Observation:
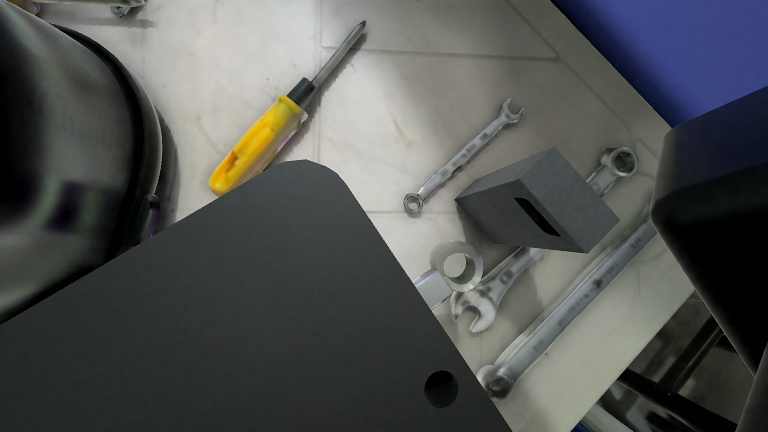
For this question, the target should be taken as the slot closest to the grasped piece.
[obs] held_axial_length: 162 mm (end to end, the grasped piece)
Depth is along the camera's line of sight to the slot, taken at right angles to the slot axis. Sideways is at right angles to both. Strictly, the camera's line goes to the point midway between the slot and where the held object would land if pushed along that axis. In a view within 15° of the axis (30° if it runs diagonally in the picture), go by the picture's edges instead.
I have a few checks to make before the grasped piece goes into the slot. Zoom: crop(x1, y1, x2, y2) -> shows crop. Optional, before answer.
crop(400, 120, 640, 360)
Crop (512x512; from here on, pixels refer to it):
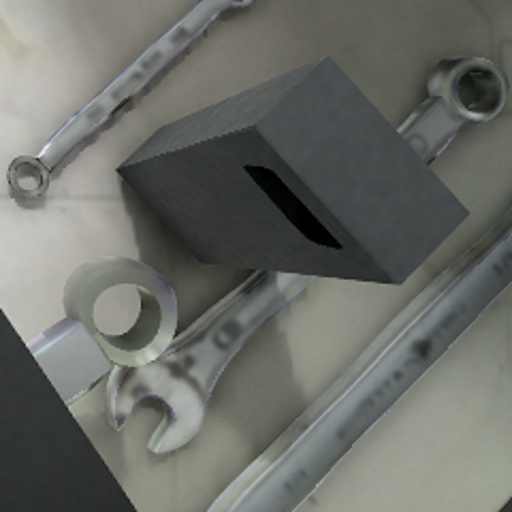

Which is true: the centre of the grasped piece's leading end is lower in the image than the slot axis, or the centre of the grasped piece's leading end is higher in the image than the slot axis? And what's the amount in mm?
7.4 mm higher

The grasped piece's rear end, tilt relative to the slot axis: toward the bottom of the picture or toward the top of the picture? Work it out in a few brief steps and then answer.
Leading end at [163, 280]
20 mm back along its center line: [89, 332]
If it were straight, that would be at [98, 344]
The difference has a component of 14.7 px toward the top of the picture
At about 4.86 px/mm, that's 14.7 / 4.86 = 3.0 mm
Its rear end leans asin(3.0 / 20) = 9° that way, so its leading end points toward the bottom of the picture
Final answer: up

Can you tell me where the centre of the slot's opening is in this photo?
[290, 206]

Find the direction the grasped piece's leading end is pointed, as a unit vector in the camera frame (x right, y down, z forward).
[0.83, -0.56, 0.07]

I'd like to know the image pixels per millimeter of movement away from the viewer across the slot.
2.1

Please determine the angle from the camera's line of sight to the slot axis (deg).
65

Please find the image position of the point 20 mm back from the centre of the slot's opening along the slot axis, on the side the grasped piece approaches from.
[227, 268]

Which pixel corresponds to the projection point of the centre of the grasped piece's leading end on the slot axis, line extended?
[189, 306]

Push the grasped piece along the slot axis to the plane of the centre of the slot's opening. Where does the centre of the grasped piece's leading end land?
[264, 182]

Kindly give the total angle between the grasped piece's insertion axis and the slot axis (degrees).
9
